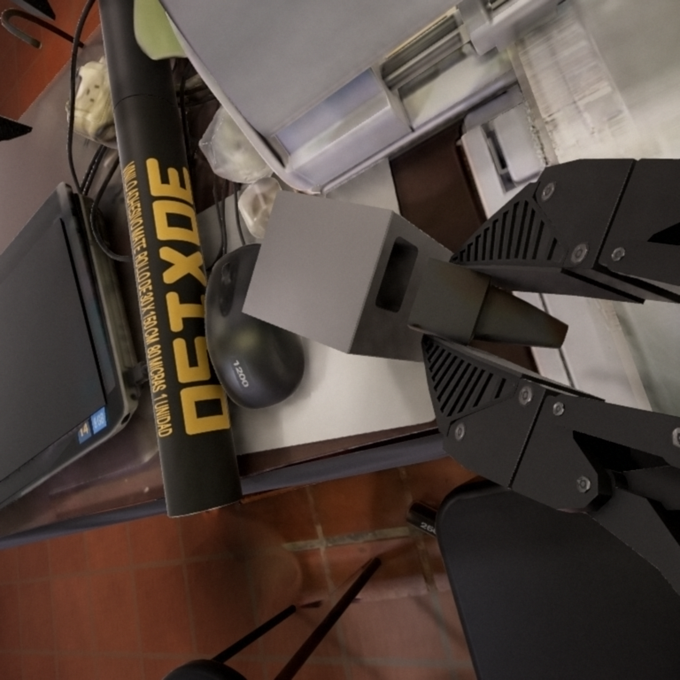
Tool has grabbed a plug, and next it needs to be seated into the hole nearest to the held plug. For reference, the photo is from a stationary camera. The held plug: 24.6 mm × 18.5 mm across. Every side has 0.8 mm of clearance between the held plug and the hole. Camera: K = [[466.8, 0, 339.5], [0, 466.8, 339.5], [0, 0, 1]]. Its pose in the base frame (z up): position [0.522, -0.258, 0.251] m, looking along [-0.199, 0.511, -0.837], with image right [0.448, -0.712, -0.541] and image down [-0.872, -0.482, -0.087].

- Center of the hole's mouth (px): [397, 276]
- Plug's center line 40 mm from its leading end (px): [534, 328]
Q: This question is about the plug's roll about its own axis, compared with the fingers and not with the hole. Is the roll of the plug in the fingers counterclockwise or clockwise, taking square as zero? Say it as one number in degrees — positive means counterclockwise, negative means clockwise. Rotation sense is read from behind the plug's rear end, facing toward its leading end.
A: -5
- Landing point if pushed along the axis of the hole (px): [394, 286]
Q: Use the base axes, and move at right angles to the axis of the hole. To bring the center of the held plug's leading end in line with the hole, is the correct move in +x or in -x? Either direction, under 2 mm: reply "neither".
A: +x
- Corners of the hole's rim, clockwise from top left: [396, 234], [419, 248], [398, 314], [373, 306]
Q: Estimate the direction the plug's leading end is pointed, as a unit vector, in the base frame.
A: [-0.19, 0.93, 0.33]
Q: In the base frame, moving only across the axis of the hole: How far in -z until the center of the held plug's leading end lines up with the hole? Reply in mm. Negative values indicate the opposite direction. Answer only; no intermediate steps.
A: 0
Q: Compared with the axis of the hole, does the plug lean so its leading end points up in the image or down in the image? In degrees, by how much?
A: Up, 1 deg
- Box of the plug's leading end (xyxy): [406, 255, 431, 329]
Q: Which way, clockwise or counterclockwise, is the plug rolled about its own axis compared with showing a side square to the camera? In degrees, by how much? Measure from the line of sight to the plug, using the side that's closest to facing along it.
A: Clockwise, 8 deg
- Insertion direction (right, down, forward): [-0.79, -0.30, 0.54]
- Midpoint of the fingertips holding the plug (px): [468, 311]
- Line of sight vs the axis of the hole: 62 deg
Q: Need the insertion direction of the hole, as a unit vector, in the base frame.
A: [-0.20, 0.98, 0.00]
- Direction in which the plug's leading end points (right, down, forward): [-0.92, -0.31, 0.23]
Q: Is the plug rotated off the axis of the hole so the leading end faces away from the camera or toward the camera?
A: Toward
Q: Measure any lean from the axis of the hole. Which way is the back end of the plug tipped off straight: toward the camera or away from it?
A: The back end is tipped away from the camera.
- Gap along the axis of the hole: 11 mm
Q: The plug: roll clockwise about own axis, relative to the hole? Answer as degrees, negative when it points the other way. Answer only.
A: 5
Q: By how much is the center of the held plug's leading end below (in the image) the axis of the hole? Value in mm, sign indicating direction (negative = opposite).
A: 4
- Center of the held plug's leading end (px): [419, 294]
